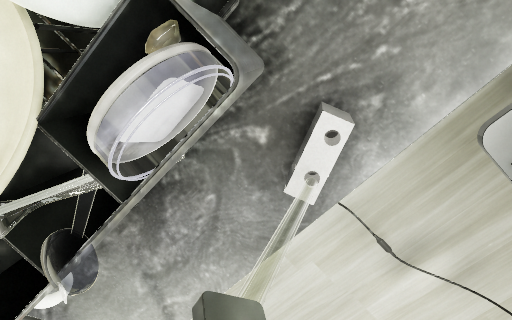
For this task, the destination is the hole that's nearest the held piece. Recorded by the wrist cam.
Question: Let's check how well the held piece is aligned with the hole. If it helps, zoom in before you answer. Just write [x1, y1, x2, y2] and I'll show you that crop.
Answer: [270, 140, 370, 240]
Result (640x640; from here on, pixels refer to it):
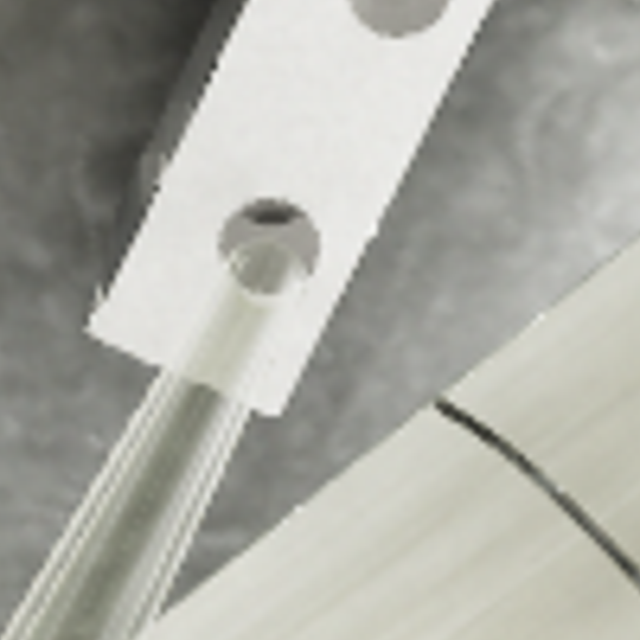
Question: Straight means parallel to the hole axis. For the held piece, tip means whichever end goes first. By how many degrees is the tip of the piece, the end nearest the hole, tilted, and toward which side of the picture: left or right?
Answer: 7.4° to the right
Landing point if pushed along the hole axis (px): (266,261)
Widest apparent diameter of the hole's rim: 103 px
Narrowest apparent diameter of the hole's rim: 95 px
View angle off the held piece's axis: 17.8°
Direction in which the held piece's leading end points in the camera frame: [0.29, -0.21, 0.93]
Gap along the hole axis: 6 mm
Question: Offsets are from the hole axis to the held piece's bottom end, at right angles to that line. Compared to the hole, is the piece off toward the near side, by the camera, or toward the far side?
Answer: Toward the far side, 2 mm.
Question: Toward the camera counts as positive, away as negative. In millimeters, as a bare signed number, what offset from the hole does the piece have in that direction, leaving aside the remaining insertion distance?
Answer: -2
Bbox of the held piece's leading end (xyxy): [226, 238, 306, 315]
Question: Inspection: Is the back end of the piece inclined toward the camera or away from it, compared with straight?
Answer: The back end is inclined 4.1° toward the camera.
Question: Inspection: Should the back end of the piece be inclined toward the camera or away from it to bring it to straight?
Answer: The back end should be inclined 4.1° away from the camera.
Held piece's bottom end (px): (266,277)
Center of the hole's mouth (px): (269,246)
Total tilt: 8.5°
